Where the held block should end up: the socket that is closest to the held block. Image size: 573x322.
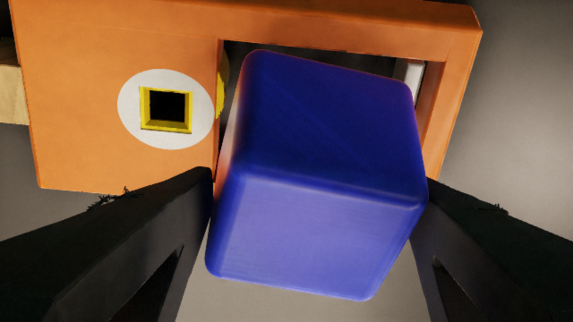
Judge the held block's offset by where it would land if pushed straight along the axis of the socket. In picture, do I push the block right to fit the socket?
Yes

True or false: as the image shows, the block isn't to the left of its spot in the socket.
False

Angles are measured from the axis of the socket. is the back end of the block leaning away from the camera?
yes

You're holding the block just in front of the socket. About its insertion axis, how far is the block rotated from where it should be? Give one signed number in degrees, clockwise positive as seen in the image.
+8°

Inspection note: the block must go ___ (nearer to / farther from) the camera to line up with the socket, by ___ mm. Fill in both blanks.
Farther from, 4 mm

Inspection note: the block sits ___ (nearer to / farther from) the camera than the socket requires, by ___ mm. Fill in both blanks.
Nearer to, 4 mm

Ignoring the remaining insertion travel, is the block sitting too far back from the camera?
No.
